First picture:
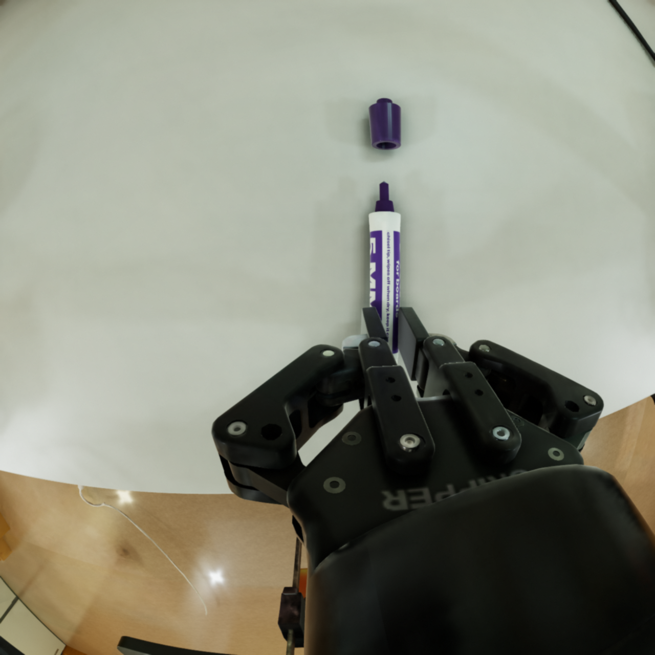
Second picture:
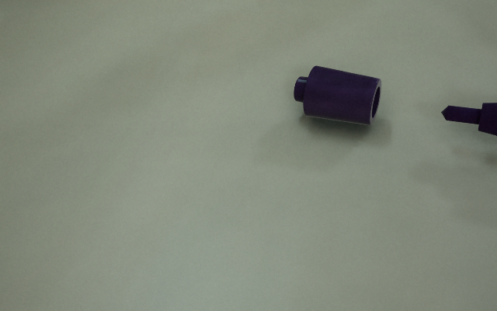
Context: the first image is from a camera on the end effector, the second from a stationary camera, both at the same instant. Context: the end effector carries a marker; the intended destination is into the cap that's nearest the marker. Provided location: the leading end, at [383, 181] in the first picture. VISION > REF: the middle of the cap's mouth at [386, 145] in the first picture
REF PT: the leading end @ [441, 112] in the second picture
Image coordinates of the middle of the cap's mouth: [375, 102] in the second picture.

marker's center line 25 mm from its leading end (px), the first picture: [384, 225]
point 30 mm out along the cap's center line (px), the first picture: [387, 196]
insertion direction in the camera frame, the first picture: [0.00, -0.98, -0.21]
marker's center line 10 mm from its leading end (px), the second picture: [473, 116]
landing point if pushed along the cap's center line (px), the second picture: [374, 100]
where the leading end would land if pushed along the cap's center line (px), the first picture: [382, 144]
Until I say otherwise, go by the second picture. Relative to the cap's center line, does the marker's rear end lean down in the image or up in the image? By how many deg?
3 degrees up
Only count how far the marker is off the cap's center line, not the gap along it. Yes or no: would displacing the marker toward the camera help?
No
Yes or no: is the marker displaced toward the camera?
Yes
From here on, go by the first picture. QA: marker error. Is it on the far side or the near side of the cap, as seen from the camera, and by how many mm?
Near side, 2.4 mm
